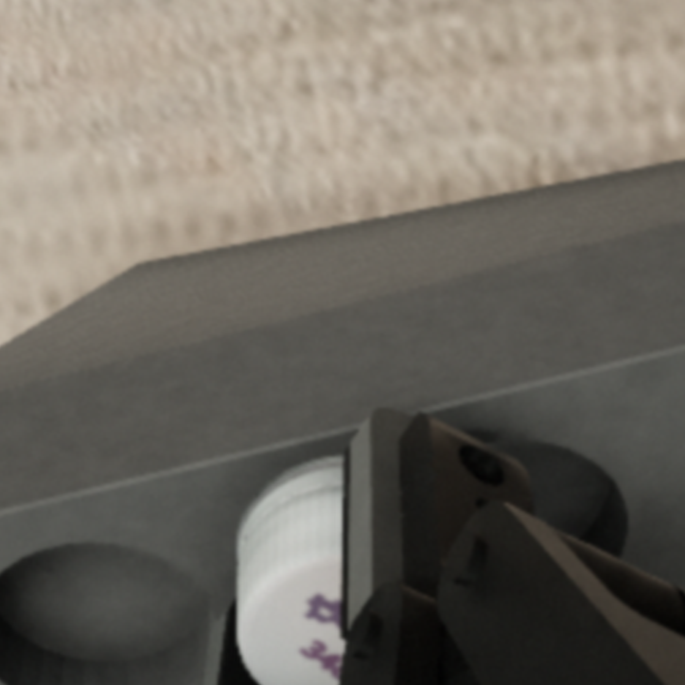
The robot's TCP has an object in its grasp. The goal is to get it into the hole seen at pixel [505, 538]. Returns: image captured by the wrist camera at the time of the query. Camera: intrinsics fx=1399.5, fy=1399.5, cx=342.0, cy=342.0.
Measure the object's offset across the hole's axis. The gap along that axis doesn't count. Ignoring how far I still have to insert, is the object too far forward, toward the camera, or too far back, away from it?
It's too far forward.
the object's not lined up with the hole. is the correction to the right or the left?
to the right
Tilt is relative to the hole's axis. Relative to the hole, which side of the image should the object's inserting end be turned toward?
Left
